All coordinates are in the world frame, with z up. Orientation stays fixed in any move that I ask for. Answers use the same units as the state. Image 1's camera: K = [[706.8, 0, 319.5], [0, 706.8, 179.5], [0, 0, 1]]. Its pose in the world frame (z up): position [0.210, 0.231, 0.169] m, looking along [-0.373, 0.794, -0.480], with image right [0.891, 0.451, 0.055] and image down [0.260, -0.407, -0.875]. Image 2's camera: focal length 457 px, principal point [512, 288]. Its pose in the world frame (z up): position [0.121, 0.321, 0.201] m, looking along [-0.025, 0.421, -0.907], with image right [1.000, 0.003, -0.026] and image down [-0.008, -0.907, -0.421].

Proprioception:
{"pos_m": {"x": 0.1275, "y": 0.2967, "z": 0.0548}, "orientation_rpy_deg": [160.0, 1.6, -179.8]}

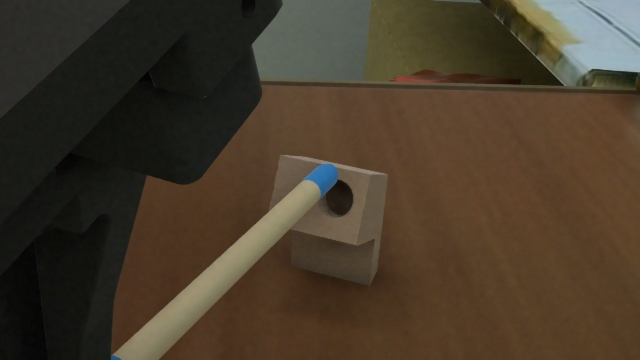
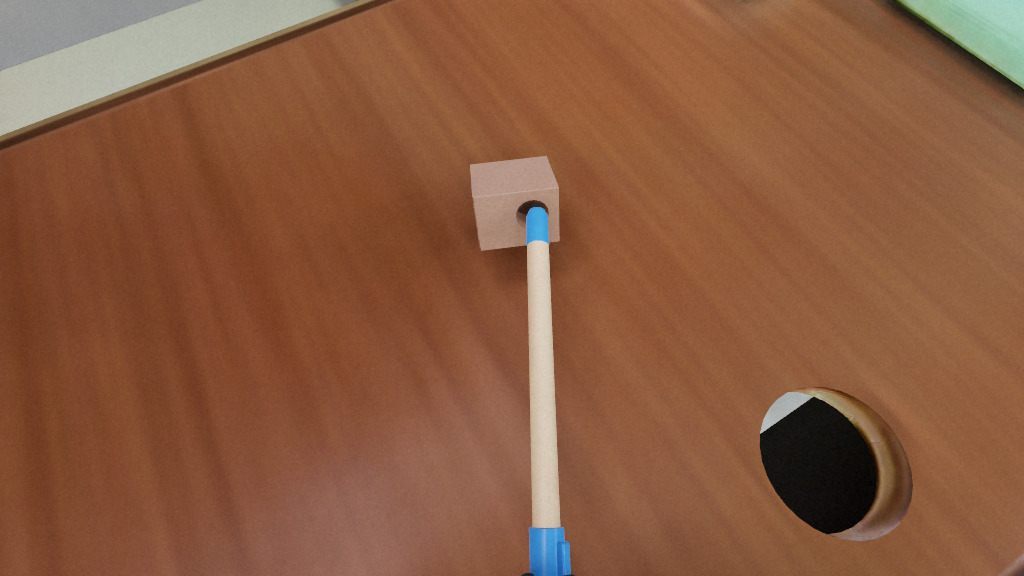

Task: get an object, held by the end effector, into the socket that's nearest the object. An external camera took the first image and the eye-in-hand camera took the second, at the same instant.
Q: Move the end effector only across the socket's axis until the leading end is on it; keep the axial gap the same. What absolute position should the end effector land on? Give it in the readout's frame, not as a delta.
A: {"x": 0.1278, "y": 0.2926, "z": 0.0464}
